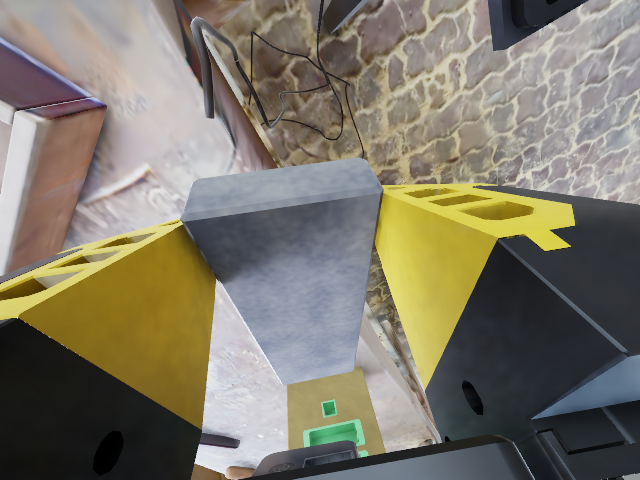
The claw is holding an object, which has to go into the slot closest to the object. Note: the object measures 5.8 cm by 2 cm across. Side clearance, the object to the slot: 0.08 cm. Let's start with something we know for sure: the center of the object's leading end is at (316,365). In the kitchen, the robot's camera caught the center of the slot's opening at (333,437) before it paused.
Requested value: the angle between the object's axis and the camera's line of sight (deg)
17 degrees

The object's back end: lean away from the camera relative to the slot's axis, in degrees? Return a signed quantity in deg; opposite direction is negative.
-13

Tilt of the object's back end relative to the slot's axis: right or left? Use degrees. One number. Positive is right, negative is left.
1

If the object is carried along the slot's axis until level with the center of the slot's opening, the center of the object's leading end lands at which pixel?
(335,444)

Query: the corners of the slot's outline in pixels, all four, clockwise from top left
(308,432), (354,422), (359,442), (310,453)

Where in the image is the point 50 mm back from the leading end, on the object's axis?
(311,341)

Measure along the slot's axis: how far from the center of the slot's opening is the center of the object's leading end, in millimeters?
Can't tell exactly from this far: roughly 149 to 189 mm. A closer look would settle it.

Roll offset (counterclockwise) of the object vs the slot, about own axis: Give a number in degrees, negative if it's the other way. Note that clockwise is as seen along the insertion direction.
1

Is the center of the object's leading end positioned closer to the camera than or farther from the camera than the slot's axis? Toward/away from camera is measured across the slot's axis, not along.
closer

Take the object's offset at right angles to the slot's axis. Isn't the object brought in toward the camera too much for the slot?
Yes

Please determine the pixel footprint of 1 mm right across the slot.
0.8
